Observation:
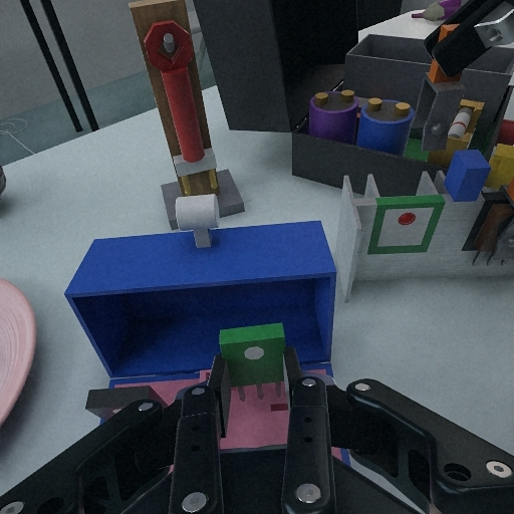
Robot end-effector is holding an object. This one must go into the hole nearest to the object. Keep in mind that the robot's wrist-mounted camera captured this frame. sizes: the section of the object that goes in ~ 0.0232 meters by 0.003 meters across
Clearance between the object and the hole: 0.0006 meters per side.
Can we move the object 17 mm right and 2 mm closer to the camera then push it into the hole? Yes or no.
No. Tilt the object's back end 10° closer to the camera, pivoting on its bottom. Twist it 3° clockwise, as seen from its back end. Then make that move, and slide it straight in.
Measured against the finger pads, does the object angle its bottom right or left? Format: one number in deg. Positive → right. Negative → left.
1
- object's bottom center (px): (261, 398)
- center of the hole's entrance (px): (292, 406)
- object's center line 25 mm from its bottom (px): (257, 371)
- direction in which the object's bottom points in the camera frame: [0.09, 0.80, 0.60]
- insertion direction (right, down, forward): [0.07, 0.68, 0.73]
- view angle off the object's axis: 32°
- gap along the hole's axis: 8 mm
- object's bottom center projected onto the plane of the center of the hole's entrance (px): (262, 404)
